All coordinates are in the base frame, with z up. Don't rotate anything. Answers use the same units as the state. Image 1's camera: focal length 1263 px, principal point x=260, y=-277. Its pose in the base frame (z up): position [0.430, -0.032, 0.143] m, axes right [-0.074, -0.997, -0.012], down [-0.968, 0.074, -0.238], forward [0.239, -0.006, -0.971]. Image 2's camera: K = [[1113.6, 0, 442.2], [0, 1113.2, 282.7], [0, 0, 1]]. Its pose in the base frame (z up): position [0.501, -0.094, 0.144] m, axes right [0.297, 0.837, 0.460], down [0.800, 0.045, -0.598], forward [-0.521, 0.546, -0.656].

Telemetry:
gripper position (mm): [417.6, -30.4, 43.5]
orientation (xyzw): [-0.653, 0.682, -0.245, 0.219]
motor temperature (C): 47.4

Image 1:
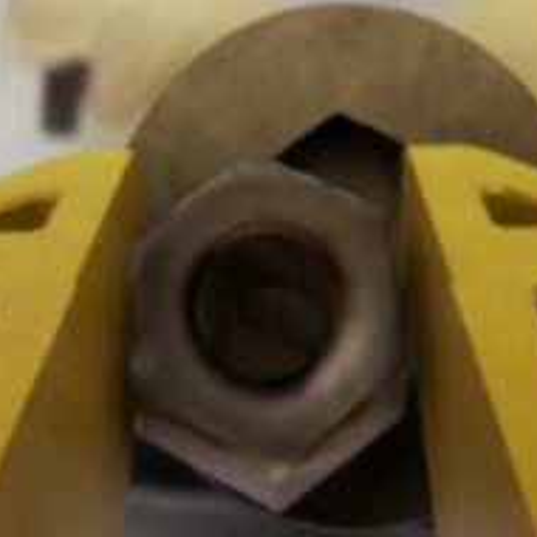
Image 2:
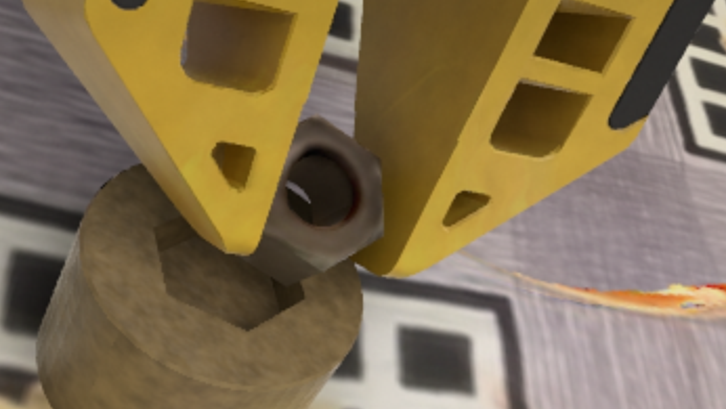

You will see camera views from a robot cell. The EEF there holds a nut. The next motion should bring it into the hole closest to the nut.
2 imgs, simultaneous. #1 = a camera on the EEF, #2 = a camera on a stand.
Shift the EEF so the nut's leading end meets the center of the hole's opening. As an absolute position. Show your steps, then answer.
Now at [417.6, -30.4, 43.5]
Move by [5.5, -6.8, -5.1]
x: 417.6 + 5.5 = 423.1
y: -30.4 - 6.8 = -37.2
z: 43.5 - 5.1 = 38.4
So: [423.1, -37.2, 38.4]
